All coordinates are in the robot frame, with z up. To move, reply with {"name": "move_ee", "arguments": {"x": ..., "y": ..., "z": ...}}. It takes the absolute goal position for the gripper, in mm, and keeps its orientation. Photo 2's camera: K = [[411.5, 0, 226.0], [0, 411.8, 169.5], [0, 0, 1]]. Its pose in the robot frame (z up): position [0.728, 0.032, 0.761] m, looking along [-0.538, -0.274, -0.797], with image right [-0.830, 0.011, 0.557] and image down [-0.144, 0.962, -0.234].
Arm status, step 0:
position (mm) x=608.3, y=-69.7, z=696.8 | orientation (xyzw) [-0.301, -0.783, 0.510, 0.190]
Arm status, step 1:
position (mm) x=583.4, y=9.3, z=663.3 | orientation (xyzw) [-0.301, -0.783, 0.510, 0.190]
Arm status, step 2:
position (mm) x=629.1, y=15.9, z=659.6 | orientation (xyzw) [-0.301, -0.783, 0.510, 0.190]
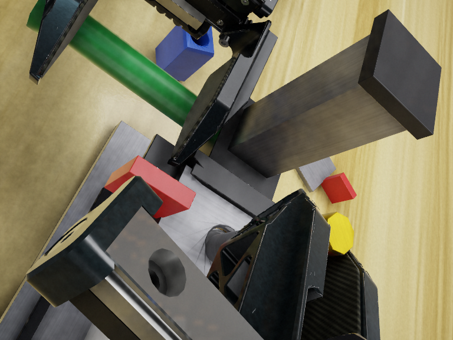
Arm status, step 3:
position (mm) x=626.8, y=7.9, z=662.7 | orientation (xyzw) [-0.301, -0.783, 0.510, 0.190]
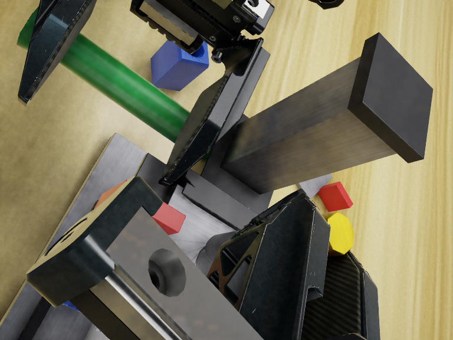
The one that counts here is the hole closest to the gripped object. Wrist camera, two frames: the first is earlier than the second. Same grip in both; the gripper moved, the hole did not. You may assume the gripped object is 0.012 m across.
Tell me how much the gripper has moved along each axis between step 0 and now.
x=18.5, y=77.6, z=-34.1
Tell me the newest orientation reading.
[-0.301, -0.783, 0.510, 0.190]
